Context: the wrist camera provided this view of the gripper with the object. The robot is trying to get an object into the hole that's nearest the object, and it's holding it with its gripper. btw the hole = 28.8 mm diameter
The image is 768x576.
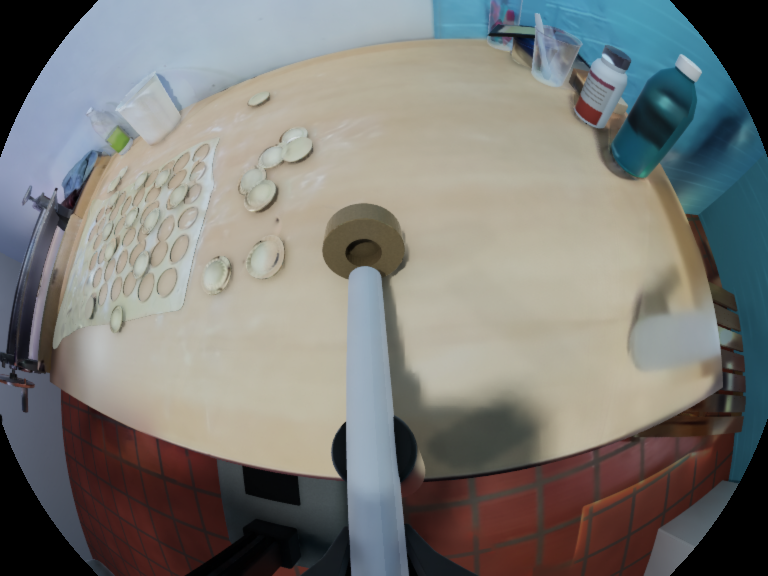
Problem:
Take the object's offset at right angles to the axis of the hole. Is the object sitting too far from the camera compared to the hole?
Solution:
Yes
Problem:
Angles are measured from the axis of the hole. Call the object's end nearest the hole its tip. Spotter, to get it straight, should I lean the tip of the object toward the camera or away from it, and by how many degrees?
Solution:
Toward the camera, 4°
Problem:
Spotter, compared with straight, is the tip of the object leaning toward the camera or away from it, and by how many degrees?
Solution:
Away from the camera, 4°
